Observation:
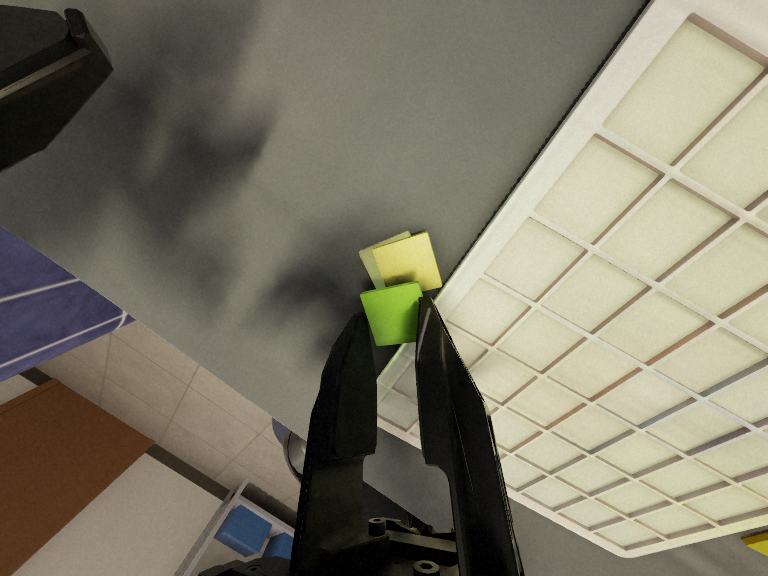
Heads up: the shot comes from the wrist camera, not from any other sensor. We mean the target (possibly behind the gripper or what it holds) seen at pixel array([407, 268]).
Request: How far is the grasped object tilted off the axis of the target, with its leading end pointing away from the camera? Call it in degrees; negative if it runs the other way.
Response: +4
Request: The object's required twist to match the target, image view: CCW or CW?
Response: CCW
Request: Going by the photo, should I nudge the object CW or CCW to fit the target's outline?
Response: Nudge it 2° CCW.
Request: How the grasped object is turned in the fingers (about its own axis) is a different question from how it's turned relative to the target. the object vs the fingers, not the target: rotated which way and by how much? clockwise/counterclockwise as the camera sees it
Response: clockwise, 2°
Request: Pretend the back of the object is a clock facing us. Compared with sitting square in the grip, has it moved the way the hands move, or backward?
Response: It has moved the way the hands move, 2°.
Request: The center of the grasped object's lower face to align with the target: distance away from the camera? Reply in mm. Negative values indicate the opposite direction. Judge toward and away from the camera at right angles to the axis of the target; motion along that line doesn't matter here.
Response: -17
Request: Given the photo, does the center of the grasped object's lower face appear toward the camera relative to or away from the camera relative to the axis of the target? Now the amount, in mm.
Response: 17 mm away
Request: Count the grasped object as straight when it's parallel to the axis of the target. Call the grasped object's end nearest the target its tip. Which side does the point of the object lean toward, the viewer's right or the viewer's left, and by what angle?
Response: The viewer's right, 5°
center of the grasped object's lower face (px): x=397, y=314
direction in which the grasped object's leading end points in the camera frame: [0.27, -0.31, 0.91]
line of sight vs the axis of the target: 20°
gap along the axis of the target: 13 mm
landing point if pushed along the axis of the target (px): x=401, y=300
